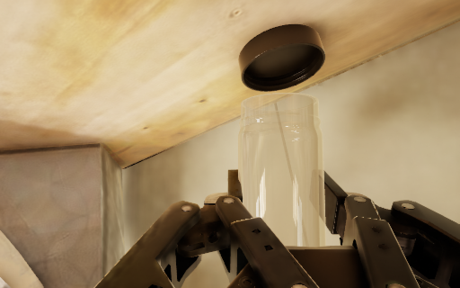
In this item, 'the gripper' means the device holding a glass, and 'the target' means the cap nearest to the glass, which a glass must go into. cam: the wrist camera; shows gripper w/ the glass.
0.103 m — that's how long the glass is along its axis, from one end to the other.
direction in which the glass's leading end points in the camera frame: [0.00, -1.00, 0.09]
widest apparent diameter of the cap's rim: 83 px
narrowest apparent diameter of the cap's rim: 41 px
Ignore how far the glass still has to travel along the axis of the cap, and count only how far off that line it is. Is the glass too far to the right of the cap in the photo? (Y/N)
N
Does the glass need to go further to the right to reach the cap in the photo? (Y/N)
Y
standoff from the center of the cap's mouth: 19.8 mm
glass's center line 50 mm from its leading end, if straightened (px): (298, 187)
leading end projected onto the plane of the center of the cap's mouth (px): (271, 73)
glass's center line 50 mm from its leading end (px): (280, 189)
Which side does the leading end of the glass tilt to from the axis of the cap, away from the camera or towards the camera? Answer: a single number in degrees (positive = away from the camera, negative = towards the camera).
-9
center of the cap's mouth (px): (282, 70)
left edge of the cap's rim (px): (244, 82)
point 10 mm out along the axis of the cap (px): (286, 85)
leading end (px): (278, 103)
